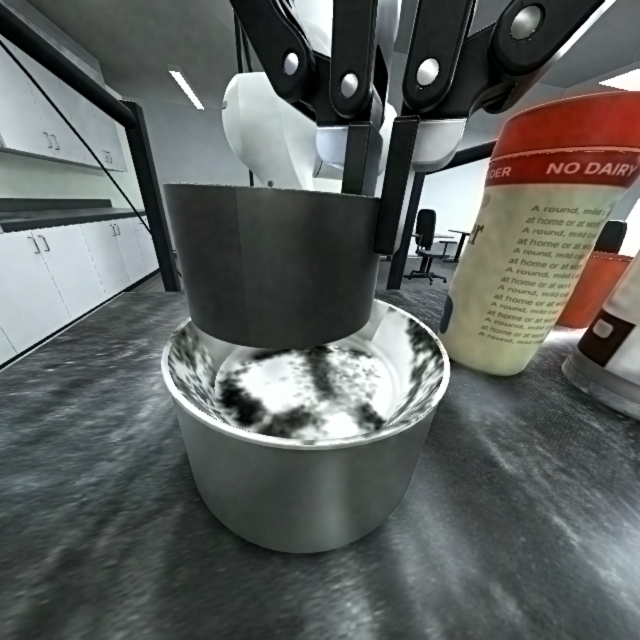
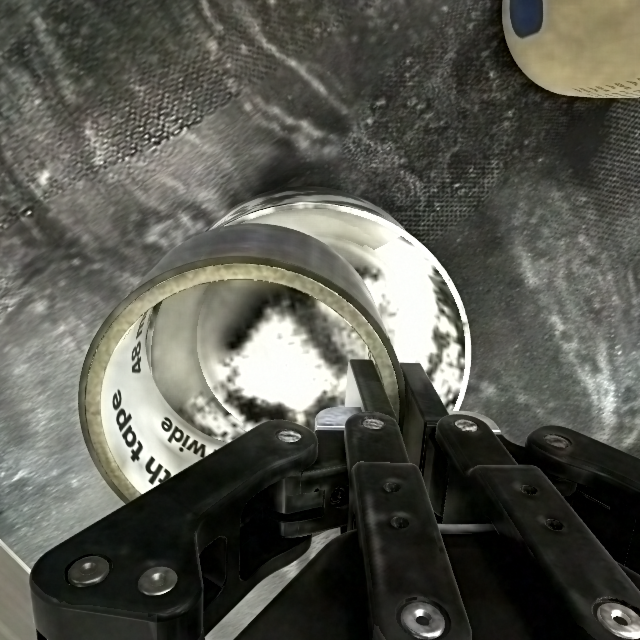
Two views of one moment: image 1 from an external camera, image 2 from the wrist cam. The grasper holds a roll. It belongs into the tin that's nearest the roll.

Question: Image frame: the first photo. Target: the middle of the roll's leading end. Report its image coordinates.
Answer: (285, 301)
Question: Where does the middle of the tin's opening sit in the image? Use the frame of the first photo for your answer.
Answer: (310, 328)
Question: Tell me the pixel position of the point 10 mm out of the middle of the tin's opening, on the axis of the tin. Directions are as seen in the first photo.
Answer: (311, 309)
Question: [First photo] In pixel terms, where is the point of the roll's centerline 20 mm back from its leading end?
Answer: (284, 262)
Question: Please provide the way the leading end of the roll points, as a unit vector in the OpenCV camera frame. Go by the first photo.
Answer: [-0.05, 0.89, 0.45]
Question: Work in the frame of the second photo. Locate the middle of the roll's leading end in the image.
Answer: (256, 349)
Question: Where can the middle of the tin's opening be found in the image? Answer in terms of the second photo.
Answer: (309, 367)
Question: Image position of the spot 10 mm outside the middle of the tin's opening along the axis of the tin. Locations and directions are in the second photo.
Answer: (310, 378)
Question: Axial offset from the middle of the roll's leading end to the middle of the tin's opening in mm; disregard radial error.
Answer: 6 mm
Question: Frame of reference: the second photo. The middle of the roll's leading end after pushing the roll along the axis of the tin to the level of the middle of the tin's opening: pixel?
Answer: (257, 343)
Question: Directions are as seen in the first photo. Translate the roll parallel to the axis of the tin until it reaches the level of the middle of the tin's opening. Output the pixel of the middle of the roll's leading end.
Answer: (285, 313)
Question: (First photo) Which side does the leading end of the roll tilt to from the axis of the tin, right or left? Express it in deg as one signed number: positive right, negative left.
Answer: 1
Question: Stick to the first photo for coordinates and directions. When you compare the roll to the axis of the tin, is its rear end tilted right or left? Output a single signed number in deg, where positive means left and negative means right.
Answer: 1
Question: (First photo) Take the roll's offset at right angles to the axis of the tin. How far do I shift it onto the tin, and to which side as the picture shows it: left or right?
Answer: 13 mm to the right
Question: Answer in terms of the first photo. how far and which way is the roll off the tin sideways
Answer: 13 mm left
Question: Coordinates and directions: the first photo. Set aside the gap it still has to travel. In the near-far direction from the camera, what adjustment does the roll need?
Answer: Move it nearer the camera.
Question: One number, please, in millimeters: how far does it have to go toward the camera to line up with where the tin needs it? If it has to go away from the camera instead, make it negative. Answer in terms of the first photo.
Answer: +17 mm
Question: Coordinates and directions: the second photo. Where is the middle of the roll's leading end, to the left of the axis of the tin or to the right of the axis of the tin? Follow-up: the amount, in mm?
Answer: 19 mm left
